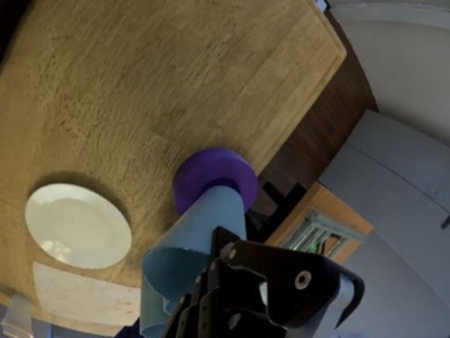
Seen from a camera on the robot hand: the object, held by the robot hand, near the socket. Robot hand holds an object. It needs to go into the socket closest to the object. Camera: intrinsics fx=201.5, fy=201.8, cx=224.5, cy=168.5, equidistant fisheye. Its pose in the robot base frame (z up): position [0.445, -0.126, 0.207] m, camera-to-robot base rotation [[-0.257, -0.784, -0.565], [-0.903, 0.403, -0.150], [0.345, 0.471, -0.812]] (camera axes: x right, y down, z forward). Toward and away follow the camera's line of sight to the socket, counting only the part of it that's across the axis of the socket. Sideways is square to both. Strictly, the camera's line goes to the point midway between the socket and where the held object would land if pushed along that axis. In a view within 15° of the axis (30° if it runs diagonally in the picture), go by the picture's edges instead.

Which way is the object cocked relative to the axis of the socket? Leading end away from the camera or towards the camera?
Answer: Away
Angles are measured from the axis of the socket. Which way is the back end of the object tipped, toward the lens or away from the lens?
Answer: Toward the lens
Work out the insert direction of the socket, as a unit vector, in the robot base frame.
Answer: [0.00, 0.00, -1.00]
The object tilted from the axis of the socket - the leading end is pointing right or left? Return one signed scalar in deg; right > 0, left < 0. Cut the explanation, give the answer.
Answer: +24
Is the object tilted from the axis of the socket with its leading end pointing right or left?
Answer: Right
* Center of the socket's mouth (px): [219, 197]
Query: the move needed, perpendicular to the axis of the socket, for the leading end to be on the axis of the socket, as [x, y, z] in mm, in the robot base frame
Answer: [-0.3, 0.2, 0.0]
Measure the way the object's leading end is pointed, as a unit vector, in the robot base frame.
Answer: [-0.27, -0.44, -0.85]
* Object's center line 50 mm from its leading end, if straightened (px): [238, 231]
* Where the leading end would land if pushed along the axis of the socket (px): [219, 197]
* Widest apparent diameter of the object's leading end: 41 px
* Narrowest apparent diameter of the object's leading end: 34 px
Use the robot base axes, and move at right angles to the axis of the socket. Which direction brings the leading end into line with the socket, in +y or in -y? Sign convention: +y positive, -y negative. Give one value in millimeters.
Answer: +0.2
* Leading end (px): [222, 203]
